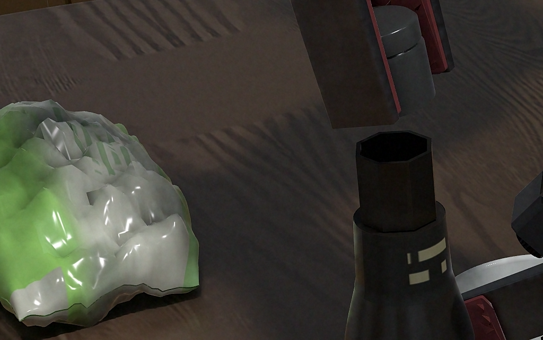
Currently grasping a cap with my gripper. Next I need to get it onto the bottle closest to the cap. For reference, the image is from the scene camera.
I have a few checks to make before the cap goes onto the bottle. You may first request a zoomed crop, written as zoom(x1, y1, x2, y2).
zoom(300, 50, 450, 200)
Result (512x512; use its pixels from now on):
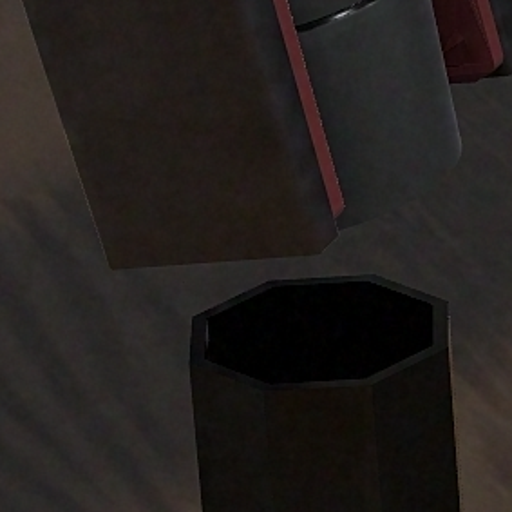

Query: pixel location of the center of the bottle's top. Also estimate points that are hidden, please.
(318, 331)

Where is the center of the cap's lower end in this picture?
(293, 179)

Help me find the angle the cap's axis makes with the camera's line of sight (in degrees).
70

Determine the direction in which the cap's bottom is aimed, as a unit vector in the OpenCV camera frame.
[0.22, 0.90, 0.36]

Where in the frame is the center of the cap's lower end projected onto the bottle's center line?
(303, 152)

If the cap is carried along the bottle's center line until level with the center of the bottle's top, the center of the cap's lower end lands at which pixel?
(309, 359)

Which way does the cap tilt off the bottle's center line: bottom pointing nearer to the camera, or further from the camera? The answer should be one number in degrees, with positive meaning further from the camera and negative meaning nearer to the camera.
-3

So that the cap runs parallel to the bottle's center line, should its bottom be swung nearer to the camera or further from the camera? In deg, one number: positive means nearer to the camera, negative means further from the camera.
-3

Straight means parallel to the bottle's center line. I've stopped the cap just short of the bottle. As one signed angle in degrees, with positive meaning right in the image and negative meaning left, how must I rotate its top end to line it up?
7°

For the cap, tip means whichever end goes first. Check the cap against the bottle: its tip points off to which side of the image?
Right

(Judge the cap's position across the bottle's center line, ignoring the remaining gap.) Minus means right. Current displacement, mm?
1 mm

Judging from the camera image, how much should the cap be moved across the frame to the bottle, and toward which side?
1 mm toward the right

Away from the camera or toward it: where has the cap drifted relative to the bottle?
Toward it

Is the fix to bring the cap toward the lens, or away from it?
Away from the lens, 6 mm.

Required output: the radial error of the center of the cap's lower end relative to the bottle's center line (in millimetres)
6
